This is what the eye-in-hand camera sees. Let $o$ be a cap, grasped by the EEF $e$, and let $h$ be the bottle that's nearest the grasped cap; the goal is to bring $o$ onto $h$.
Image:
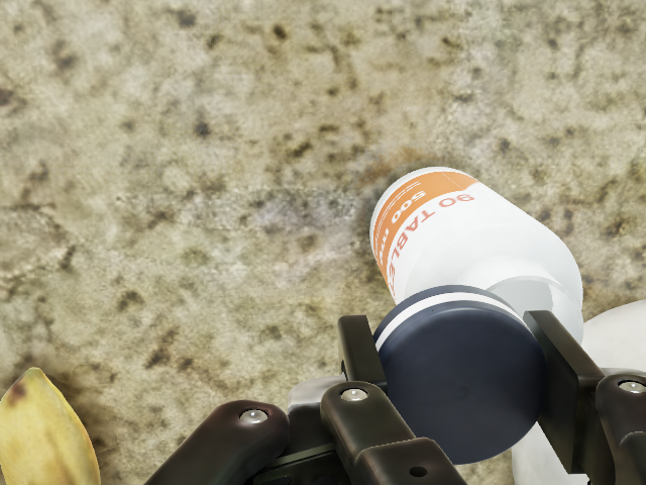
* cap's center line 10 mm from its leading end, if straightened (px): (459, 380)
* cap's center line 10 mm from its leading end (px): (457, 381)
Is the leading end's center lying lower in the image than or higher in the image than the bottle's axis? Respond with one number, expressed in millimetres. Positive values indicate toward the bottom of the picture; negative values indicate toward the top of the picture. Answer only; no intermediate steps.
+3.7
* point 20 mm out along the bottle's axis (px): (552, 371)
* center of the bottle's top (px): (521, 335)
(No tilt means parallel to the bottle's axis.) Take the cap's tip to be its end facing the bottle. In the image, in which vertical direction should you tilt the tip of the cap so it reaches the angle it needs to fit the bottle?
Down
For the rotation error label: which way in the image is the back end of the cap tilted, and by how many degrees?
Left, 2°
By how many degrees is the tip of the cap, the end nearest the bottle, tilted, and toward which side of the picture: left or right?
2° to the right
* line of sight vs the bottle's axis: 30°
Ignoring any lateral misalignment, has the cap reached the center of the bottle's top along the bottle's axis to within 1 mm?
no
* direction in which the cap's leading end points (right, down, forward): [-0.03, -0.31, 0.95]
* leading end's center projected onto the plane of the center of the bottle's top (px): (443, 351)
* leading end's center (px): (448, 360)
